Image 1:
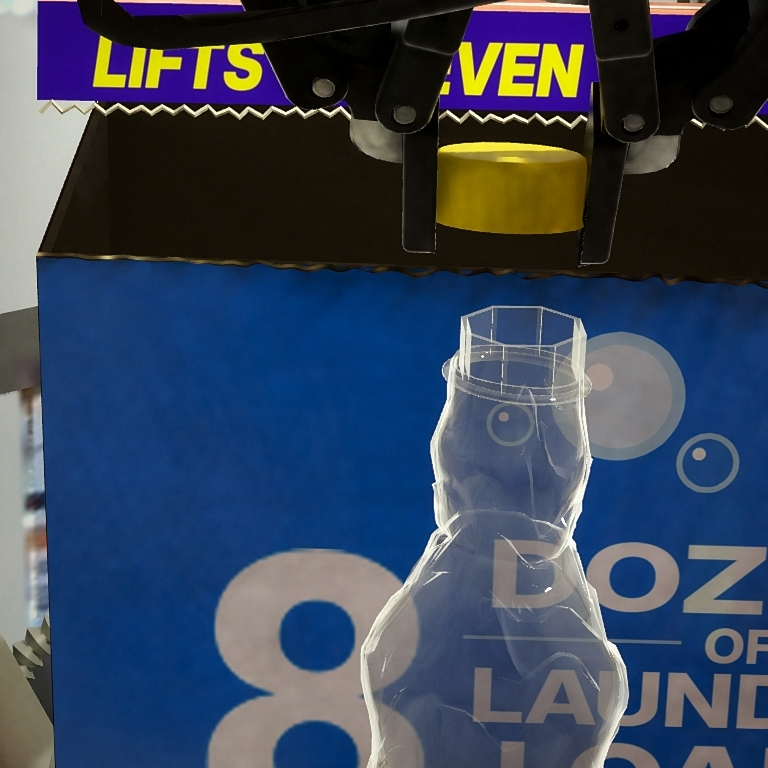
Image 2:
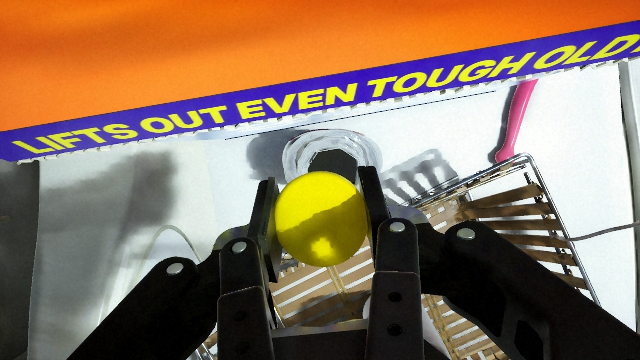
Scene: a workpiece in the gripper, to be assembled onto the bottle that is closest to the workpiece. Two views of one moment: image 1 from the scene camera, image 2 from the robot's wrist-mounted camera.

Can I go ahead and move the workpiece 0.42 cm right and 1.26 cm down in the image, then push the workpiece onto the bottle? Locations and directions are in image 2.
Not yet. That move goes the wrong way. Tilt the workpiece's tail end 6.4° down in the image, pivoting on its leading end. Move the workpiece 0.42 cm right and 1.26 cm up in the image. Then guide it straight on.

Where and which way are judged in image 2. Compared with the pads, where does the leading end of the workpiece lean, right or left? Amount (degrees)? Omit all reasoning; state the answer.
0.6° right
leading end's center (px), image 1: (507, 221)
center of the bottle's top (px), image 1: (523, 325)
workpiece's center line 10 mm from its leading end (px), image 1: (509, 177)
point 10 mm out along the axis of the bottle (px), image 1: (526, 285)
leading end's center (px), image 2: (322, 215)
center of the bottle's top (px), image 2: (333, 176)
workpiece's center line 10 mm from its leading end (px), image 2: (320, 217)
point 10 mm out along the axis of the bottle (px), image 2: (333, 179)
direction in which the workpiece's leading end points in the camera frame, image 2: [0.06, 0.00, 1.00]
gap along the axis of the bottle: 2.90 cm
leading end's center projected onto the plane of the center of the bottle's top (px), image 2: (324, 203)
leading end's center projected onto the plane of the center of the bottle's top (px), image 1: (500, 342)
